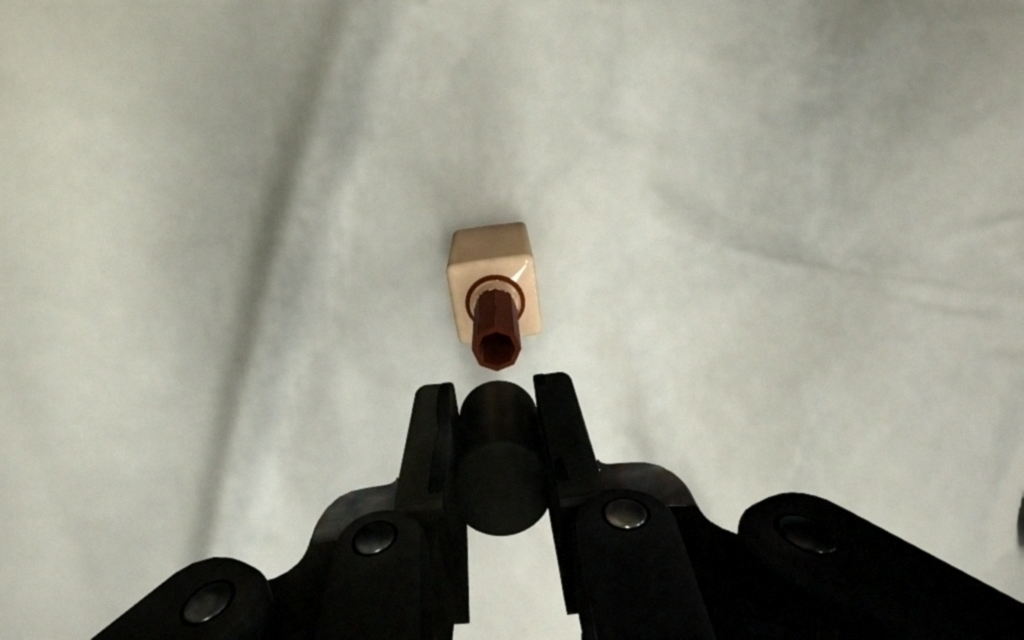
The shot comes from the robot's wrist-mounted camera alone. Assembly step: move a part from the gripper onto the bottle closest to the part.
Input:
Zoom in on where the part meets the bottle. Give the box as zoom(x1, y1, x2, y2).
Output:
zoom(310, 260, 690, 640)
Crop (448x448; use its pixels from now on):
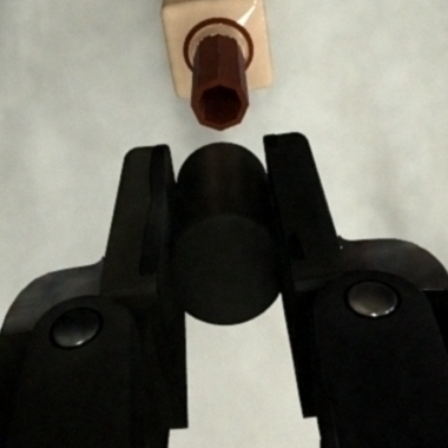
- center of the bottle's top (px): (219,105)
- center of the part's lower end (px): (222,185)
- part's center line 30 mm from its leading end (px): (225,256)
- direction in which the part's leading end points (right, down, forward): [-0.03, -0.18, 0.98]
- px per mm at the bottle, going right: 4.6
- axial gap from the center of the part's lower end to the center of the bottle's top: 29.1 mm
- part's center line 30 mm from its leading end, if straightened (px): (225,296)
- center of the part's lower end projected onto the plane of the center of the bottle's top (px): (220,114)
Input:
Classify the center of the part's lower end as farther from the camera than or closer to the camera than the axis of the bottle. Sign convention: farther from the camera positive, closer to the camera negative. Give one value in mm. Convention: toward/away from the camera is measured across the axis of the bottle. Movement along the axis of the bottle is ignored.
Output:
2.4
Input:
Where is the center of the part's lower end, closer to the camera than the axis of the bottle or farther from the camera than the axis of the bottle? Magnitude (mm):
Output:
farther, 2.4 mm
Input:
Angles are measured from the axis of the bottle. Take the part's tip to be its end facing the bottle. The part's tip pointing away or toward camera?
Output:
away
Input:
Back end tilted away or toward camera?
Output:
toward
